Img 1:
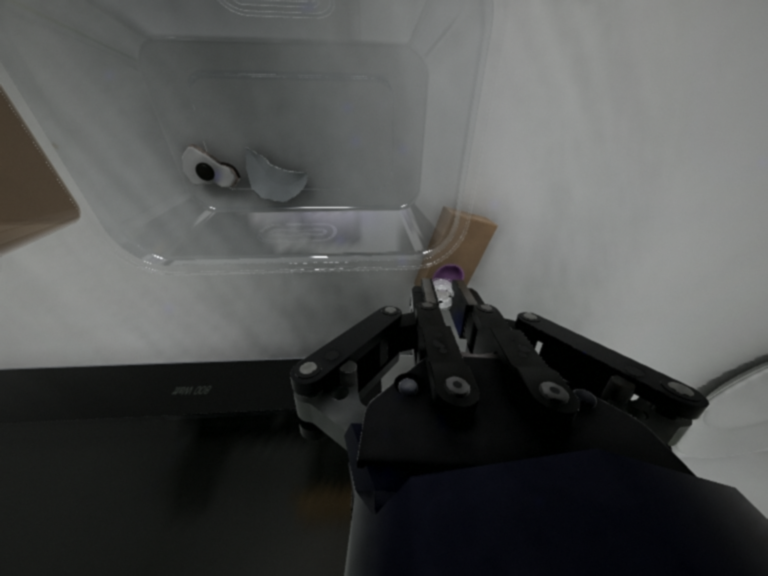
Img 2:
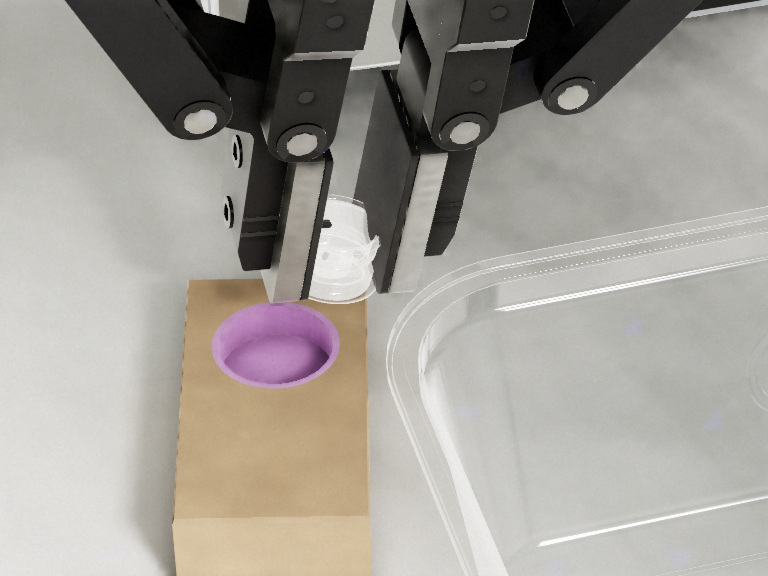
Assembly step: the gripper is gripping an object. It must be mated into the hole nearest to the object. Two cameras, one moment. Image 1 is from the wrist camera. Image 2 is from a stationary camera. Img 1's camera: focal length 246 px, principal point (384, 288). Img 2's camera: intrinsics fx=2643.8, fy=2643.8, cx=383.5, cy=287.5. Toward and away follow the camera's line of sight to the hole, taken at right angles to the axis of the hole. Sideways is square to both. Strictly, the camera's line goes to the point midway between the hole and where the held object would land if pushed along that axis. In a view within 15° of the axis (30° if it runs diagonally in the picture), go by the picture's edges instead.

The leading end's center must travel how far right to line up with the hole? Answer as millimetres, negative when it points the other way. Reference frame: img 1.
7.6
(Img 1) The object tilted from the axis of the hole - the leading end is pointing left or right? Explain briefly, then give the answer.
Leading end at (441, 288)
10 mm back along its center line: (441, 297)
If it were straight, that would be at (445, 296)
The difference has a component of 3.4 px left
At about 1.58 px/mm, that's 3.4 / 1.58 = 2.2 mm
Its rear end leans asin(2.2 / 10) = 13° that way, so its leading end points right
Final answer: Right
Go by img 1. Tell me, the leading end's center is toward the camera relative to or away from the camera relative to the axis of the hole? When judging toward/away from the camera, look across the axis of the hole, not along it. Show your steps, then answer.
Img 1: leading end at (441, 288), hole at (448, 278)
Img 2: leading end at (326, 276), hole at (275, 344)
Let g be the gap along the axis, d the offset away from img 1's camera, and s the offset to the right in img 1
s ≈ -7.6 mm
In img 1 it looks 3.6 mm out along the axis: 0.57 g + 0.82 d + 0.03 s = 3.6
In img 2 it looks 9.9 mm across the axis (right is positive): -0.68 d - 0.74 s = 9.9
Solving: g = 15.8 mm, d = -6.3 mm
Final answer: Toward
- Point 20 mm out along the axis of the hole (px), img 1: (456, 293)
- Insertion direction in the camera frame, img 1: [-0.07, -0.53, 0.84]
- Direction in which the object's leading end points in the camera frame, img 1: [0.14, -0.58, 0.80]
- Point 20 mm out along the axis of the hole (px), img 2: (271, 262)
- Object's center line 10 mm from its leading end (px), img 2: (336, 230)
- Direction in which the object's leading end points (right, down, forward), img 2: [-0.18, 0.81, 0.56]
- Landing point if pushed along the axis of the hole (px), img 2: (328, 339)
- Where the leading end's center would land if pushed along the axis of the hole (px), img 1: (435, 277)
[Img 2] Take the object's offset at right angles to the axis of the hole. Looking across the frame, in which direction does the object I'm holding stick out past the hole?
To the right.
